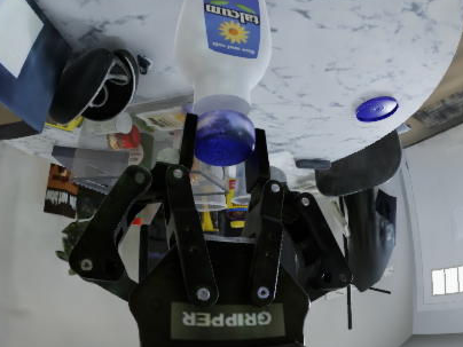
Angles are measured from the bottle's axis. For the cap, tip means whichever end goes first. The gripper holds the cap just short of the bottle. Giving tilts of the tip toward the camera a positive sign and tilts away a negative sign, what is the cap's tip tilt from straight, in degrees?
-13.5°

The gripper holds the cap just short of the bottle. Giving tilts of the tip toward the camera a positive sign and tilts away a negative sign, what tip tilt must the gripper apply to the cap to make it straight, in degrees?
+13.5°

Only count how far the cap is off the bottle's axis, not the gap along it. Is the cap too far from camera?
Yes
